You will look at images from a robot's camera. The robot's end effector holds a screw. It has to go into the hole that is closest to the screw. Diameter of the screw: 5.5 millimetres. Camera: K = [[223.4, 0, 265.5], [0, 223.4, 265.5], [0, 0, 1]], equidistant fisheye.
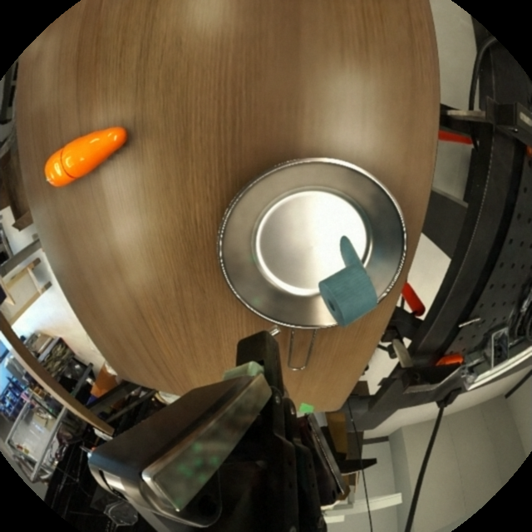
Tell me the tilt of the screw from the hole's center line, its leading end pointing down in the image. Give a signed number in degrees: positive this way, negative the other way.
-5
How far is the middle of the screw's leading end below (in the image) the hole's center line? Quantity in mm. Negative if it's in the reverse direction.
-3
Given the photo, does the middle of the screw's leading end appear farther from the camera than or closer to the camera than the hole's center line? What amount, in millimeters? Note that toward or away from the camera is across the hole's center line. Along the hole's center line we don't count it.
Hard to tell from this view: probably between 7 mm closer and 6 mm farther. A closer look or another angle would help.
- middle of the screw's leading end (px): [278, 328]
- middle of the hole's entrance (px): [331, 304]
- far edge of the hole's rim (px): [329, 305]
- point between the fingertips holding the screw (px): [260, 340]
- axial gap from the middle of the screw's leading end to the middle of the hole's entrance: 35 mm
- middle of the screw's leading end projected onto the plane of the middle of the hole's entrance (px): [329, 300]
